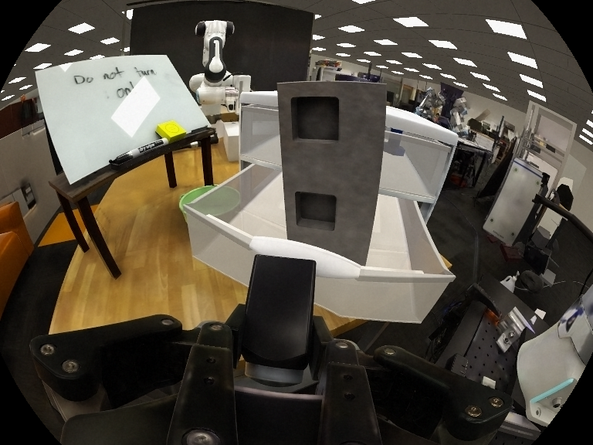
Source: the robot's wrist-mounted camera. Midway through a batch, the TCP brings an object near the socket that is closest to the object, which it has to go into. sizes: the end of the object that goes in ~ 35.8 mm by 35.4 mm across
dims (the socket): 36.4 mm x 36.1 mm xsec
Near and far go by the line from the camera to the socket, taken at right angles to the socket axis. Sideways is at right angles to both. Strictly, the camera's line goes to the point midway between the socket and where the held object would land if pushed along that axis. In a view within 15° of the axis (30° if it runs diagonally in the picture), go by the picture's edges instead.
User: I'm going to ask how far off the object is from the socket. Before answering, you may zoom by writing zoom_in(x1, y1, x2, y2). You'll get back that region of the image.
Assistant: zoom_in(120, 175, 390, 445)
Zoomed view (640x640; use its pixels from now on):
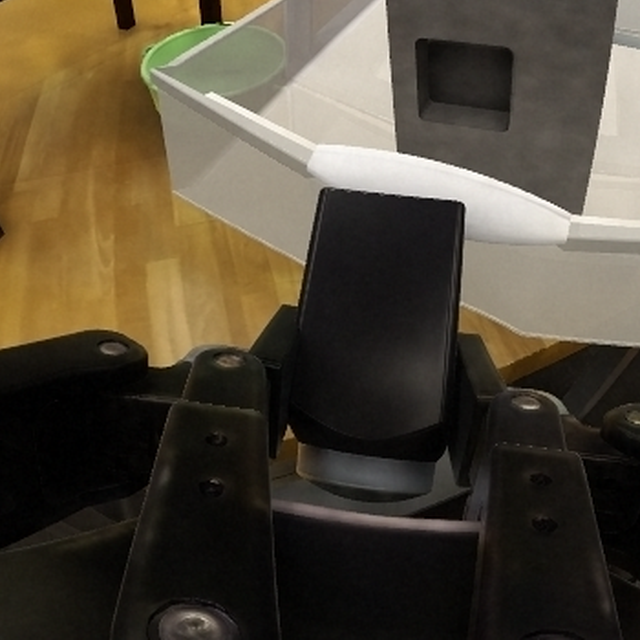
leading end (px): [394, 223]
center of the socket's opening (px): [463, 86]
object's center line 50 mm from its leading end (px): [367, 414]
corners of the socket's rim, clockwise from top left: [414, 37], [513, 47], [508, 133], [418, 120]
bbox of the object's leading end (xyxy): [318, 184, 466, 253]
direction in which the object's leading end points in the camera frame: [0.11, -0.81, 0.58]
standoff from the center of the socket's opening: 74.2 mm
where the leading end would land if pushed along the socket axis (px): [463, 86]

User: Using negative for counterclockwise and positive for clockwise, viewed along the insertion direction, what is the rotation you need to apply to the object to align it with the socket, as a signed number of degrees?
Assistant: -6°

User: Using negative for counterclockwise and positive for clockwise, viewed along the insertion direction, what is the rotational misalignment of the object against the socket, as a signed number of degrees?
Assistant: +6°

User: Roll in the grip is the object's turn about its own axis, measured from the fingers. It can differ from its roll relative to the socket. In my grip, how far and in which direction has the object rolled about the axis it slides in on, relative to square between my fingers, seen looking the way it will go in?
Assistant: 8° counterclockwise

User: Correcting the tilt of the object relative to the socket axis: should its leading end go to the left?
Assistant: no

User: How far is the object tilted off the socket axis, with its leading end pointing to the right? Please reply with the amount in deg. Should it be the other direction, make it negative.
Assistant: -17

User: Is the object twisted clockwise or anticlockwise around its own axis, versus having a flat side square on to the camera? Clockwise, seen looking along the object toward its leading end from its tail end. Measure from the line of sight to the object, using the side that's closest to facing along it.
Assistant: anticlockwise

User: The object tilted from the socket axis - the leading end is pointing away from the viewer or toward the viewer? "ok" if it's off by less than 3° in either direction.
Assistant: toward

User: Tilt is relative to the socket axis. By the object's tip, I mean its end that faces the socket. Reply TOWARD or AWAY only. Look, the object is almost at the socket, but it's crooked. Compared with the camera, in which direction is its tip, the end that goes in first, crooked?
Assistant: TOWARD

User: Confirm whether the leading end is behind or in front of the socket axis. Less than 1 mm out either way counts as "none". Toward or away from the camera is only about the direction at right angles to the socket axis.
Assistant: none
